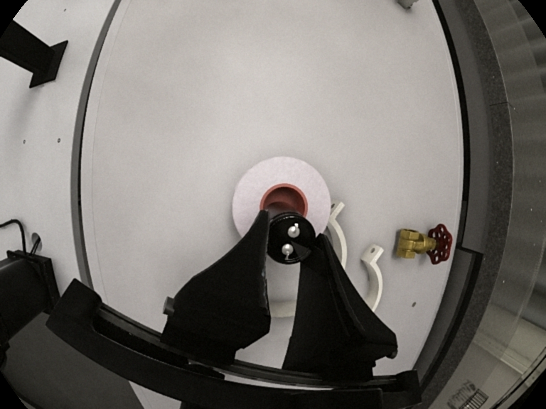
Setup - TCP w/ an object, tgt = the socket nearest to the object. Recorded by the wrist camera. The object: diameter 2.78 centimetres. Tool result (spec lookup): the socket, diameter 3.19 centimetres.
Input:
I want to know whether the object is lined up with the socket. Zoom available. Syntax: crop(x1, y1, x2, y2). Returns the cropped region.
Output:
crop(220, 180, 320, 280)
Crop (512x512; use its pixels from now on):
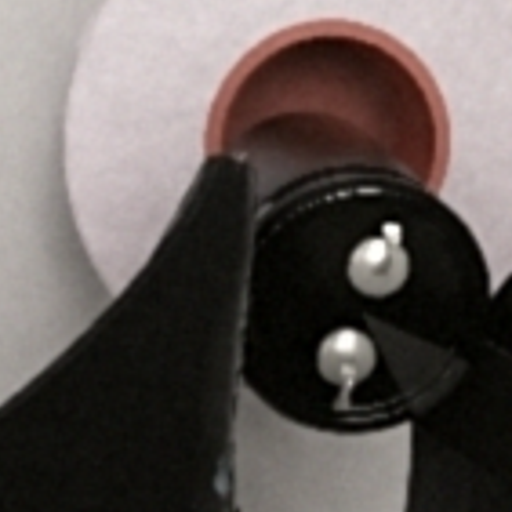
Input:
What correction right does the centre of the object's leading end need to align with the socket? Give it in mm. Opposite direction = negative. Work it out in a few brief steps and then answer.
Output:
Leading end at (301, 208), socket at (330, 146)
Gap along the axis ≈ 6.1 mm
Pushed straight in, it lands at (293, 201)
Its miss has a component of 36.9 px left
Scale that way ≈ 6.82 px/mm
Offset = 36.9 / 6.82 = 5.4 mm
Answer: 5.4
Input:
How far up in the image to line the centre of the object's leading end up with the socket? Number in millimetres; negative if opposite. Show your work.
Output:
Leading end at (301, 208), socket at (330, 146)
Gap along the axis ≈ 6.1 mm
Pushed straight in, it lands at (293, 201)
Its miss has a component of 53.5 px down in the image
Scale that way ≈ 6.89 px/mm
Offset = 53.5 / 6.89 = 7.8 mm
Answer: 7.8
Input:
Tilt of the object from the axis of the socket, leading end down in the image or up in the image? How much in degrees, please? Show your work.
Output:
Leading end at (301, 208)
30 mm back along its center line: (339, 273)
If it were straight, that would be at (356, 258)
The difference has a component of 14.6 px down in the image
At about 8.6 px/mm, that's 14.6 / 8.6 = 1.7 mm
Its tail end leans asin(1.7 / 30) = 3° that way, so its leading end points up in the image
Answer: Up, 3 deg
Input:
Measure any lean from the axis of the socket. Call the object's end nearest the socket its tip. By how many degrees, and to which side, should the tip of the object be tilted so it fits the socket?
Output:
4° to the left
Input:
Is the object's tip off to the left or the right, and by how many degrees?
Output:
The right, 4°
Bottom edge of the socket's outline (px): (329, 254)
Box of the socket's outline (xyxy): [220, 35, 435, 254]
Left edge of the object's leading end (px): (201, 210)
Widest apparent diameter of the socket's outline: 221 px
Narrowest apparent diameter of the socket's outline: 212 px
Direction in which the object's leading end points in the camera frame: [-0.12, -0.17, 0.98]
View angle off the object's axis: 16 deg
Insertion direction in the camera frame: [-0.18, -0.12, 0.98]
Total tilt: 5 deg
